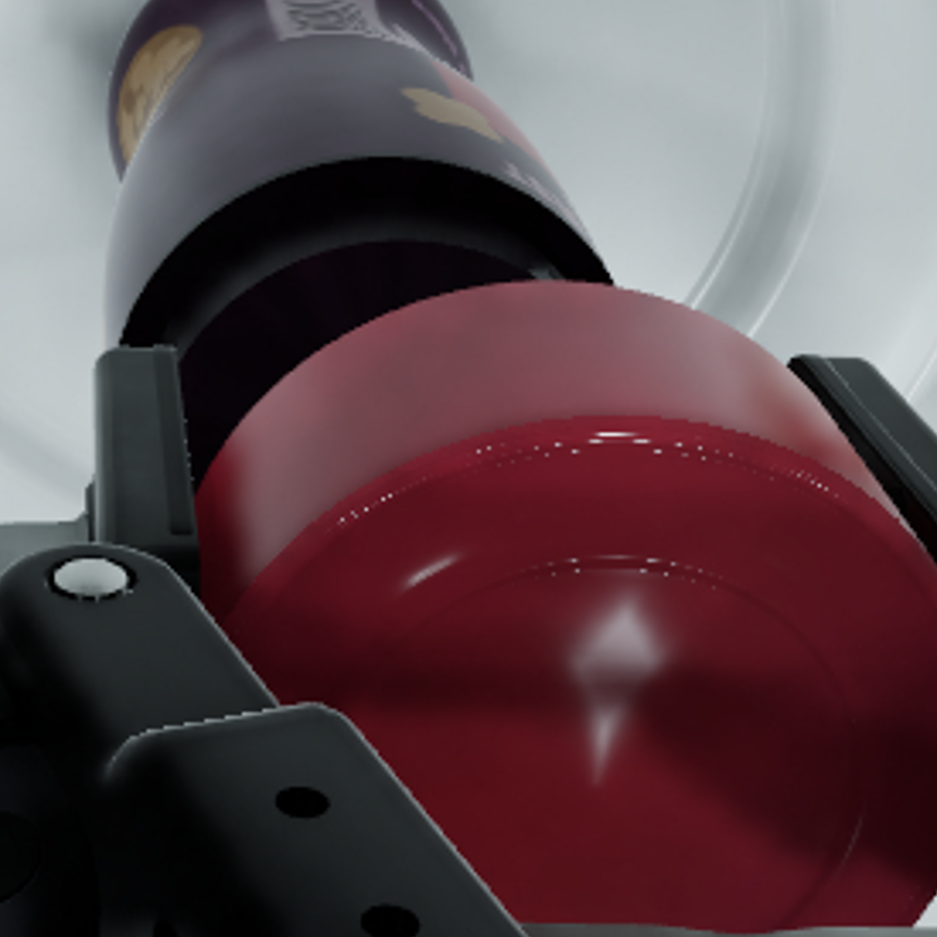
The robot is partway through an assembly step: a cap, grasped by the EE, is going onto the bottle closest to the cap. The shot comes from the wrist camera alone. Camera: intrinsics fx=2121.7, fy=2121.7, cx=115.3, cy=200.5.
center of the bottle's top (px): [391, 465]
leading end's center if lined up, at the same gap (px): [452, 679]
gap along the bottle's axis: 3.39 cm
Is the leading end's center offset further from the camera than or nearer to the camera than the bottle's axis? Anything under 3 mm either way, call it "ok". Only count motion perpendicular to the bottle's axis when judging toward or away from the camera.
nearer
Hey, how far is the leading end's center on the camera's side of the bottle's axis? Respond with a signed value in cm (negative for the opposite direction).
0.46
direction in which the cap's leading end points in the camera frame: [0.00, -0.36, 0.93]
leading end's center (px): [521, 600]
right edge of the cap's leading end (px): [867, 499]
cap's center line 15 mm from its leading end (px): [564, 725]
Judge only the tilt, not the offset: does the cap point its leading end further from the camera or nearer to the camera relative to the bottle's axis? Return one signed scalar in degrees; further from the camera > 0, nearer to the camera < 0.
-1
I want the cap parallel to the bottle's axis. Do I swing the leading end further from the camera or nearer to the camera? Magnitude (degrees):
1° further
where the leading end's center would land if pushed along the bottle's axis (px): [447, 397]
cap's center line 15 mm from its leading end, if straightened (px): [565, 720]
